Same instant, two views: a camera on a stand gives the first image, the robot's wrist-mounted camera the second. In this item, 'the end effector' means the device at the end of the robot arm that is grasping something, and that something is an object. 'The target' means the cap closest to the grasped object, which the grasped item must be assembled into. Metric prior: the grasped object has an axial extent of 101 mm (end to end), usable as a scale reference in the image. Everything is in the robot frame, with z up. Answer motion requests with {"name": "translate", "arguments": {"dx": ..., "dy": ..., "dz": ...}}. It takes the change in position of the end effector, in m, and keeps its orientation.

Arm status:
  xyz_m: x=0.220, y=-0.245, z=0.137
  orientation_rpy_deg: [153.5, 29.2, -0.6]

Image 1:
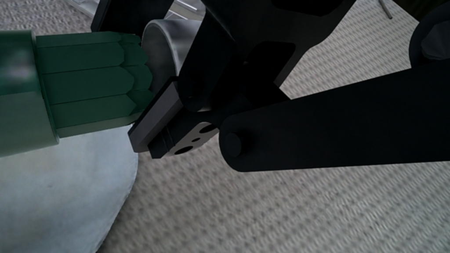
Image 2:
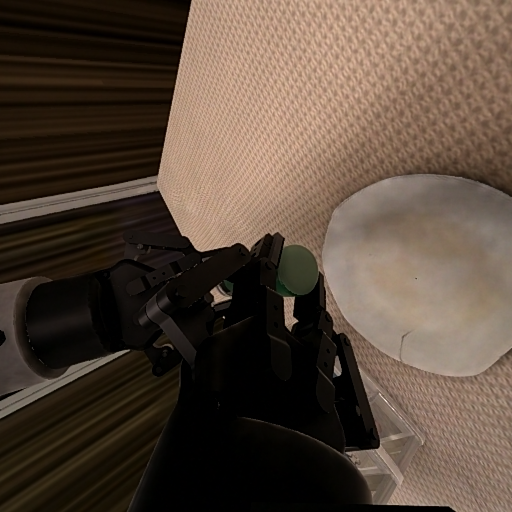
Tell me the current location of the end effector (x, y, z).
x=0.220, y=-0.245, z=0.137
